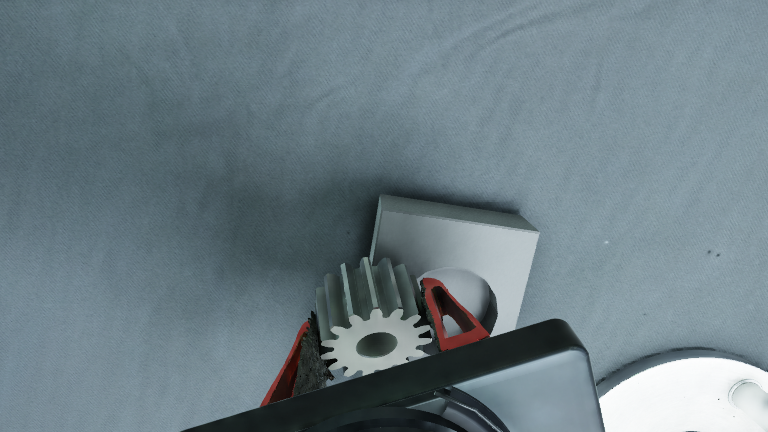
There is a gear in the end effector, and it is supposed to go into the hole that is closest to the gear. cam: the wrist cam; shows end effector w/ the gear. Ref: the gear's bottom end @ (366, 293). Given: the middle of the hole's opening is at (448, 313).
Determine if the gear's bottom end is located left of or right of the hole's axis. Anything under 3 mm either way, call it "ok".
left
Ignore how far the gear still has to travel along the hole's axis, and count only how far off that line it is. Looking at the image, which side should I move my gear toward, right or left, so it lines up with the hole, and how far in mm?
Right, 32.5 mm
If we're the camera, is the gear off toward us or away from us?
toward us
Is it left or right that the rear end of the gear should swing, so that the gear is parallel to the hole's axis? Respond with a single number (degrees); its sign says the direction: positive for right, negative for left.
-4.4
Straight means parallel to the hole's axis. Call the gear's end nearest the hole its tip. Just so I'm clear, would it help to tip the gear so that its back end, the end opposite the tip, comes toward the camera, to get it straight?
Yes
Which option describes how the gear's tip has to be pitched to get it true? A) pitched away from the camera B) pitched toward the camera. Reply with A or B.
A
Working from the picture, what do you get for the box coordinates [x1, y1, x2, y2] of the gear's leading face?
[314, 256, 417, 326]
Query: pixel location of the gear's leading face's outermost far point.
(372, 325)
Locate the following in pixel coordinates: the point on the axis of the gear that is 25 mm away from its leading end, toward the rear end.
(376, 344)
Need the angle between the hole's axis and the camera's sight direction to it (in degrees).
27.8°
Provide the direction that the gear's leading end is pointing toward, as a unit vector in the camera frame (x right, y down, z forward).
[-0.18, -0.63, 0.75]
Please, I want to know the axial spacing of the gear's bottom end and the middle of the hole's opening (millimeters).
11.3 mm
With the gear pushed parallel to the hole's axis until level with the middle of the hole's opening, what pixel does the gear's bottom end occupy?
(366, 282)
